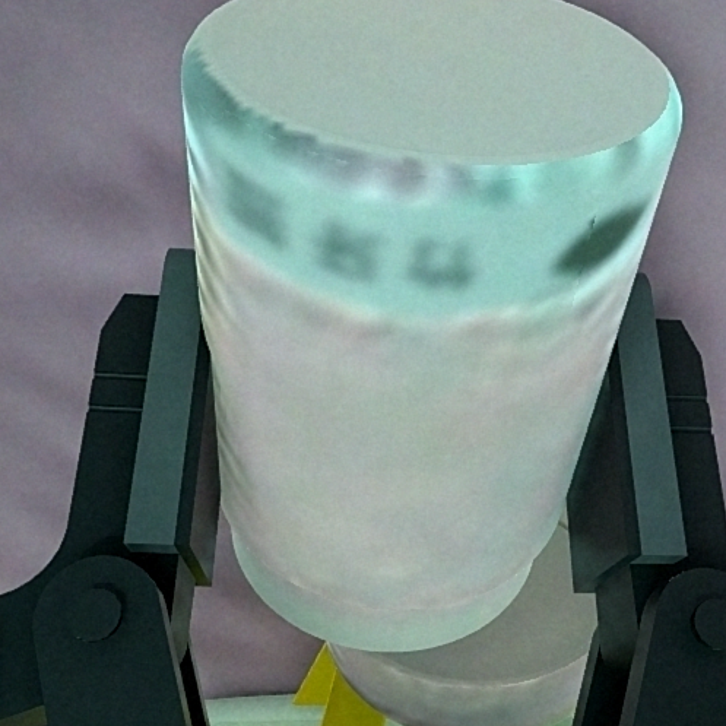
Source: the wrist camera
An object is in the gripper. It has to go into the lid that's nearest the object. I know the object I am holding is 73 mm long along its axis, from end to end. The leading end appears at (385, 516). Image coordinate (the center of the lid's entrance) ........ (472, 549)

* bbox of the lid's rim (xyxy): [324, 452, 626, 677]
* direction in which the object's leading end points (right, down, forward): [-0.09, 0.75, 0.66]
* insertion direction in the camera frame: [0.04, 0.81, 0.59]
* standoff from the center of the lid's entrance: 7 mm
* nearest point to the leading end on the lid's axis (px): (472, 516)
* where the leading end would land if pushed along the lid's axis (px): (388, 549)

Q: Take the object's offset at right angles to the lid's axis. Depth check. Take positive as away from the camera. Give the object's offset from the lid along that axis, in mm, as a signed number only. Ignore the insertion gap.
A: +1

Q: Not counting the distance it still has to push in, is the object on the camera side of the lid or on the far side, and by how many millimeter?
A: On the far side, 1 mm.

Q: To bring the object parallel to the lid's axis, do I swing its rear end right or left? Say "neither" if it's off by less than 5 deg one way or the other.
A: left

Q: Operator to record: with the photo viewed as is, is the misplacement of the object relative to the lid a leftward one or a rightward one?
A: Leftward

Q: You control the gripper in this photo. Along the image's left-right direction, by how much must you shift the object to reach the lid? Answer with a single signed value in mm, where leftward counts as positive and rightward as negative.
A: -13 mm

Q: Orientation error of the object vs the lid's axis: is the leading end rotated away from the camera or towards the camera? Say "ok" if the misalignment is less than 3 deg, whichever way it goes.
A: away
